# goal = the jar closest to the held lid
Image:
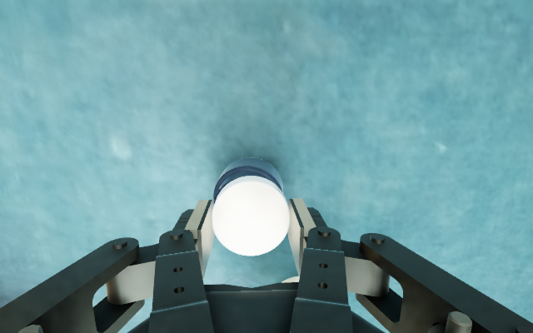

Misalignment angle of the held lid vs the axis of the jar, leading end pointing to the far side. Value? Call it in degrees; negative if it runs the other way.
9
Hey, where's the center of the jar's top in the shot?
[245, 208]
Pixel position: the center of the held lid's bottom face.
[251, 211]
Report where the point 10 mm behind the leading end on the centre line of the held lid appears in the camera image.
[251, 218]
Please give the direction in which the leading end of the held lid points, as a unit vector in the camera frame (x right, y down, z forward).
[-0.05, -0.18, 0.98]
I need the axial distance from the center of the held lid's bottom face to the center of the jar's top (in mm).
3.5 mm
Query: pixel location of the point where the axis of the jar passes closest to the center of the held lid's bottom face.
[245, 210]
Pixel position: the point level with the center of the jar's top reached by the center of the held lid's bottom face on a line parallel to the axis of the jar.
[251, 208]
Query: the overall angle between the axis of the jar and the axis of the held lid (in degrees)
10°
